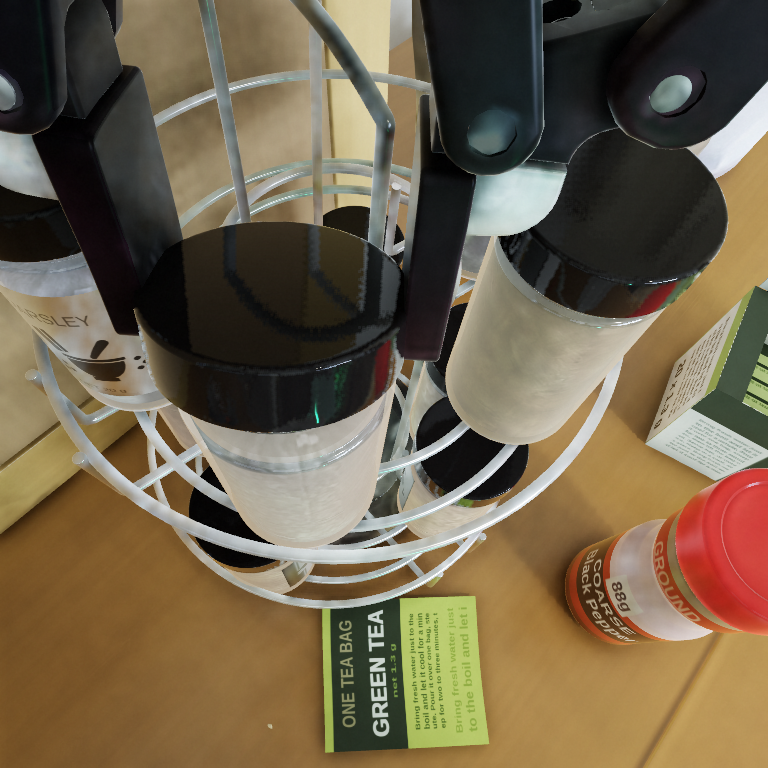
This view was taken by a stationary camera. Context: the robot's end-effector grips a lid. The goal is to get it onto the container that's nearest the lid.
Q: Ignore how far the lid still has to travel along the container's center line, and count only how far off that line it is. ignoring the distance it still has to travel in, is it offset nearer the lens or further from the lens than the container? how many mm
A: nearer the lens, 0.8 mm
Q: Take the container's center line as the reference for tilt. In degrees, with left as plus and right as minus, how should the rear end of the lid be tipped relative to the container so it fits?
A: +5°
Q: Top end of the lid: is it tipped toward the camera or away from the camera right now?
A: away
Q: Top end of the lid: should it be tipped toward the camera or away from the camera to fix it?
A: toward
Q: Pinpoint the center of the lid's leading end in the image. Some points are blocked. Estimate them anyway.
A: (279,342)
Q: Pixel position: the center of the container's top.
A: (285,364)
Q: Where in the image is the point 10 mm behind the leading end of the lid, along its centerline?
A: (277,294)
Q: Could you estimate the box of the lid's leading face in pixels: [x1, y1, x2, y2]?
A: [146, 275, 404, 433]
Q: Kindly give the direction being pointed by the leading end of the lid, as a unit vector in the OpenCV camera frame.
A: [-0.08, 0.75, 0.66]
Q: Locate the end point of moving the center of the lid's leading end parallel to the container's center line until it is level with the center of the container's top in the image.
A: (283,368)
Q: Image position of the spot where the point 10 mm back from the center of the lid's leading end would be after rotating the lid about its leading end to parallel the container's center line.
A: (274,311)
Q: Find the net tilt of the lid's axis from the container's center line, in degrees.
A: 22°
